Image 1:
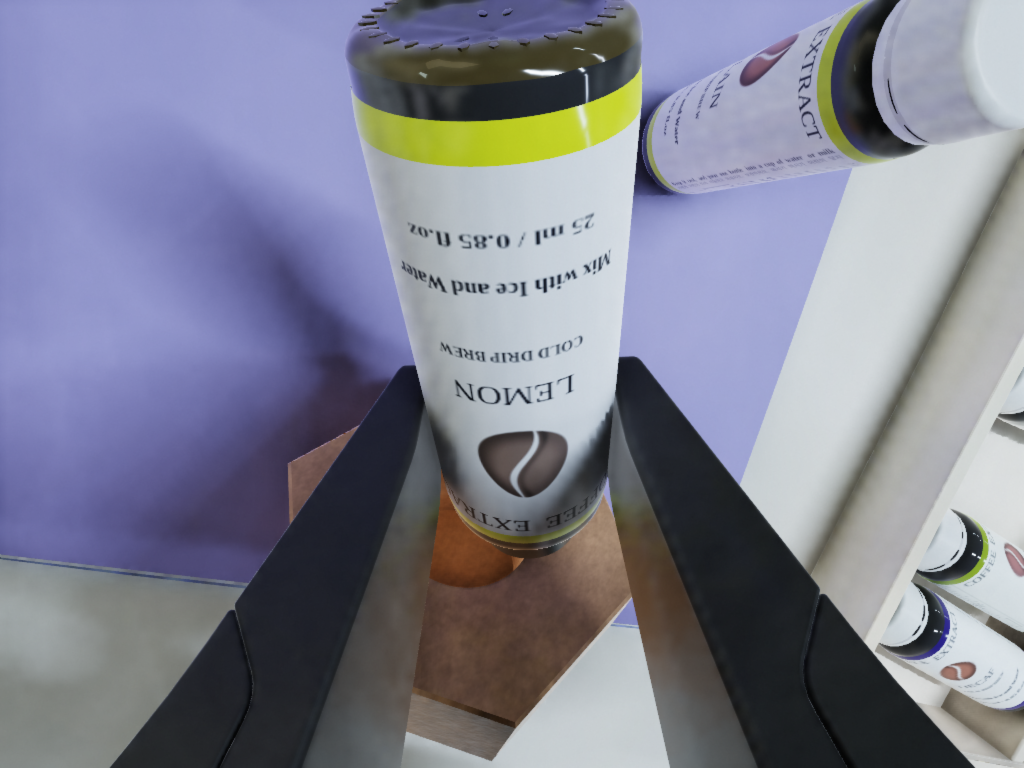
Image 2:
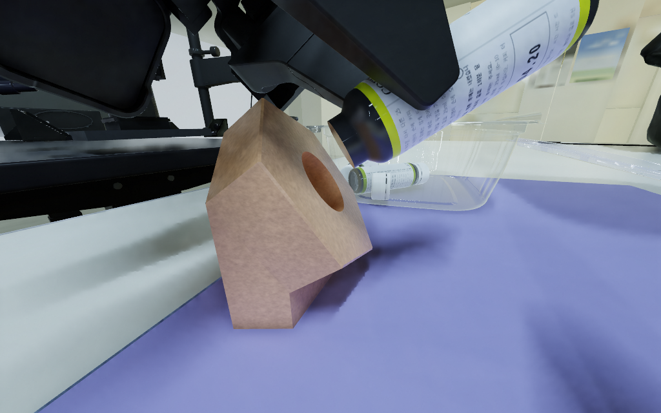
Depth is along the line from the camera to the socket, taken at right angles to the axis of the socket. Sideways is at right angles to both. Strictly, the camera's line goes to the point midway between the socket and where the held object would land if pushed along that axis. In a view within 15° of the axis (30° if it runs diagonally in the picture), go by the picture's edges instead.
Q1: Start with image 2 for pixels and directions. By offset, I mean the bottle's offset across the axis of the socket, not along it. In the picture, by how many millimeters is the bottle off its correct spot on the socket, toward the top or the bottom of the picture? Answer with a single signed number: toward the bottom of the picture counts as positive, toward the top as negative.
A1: -6.7 mm
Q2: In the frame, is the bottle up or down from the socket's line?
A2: It's up from the line in the frame.
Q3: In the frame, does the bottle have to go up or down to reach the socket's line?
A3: It has to go down in the frame.
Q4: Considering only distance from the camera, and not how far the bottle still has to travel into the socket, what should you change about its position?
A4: Move it farther from the camera
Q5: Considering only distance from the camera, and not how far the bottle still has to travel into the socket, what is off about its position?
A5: It is too close to the camera
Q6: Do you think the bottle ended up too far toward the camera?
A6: Yes
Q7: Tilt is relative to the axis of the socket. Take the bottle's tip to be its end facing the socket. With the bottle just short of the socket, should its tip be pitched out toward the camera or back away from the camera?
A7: Back away from the camera
